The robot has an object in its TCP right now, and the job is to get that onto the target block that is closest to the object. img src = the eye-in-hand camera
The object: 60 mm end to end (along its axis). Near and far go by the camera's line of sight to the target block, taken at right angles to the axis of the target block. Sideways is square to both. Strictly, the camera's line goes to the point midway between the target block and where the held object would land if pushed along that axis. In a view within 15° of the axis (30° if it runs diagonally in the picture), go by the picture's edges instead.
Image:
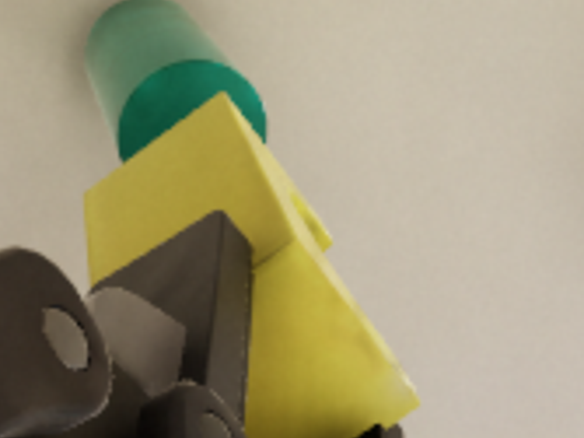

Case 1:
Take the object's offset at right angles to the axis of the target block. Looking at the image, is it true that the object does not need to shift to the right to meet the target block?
No

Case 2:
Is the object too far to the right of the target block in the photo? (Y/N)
N

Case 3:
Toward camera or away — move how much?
4.2 mm toward the camera.

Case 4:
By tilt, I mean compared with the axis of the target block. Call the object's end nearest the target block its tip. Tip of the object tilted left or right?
Right

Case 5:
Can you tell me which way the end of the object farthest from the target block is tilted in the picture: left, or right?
Left

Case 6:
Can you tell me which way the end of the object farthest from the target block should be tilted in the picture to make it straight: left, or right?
Right
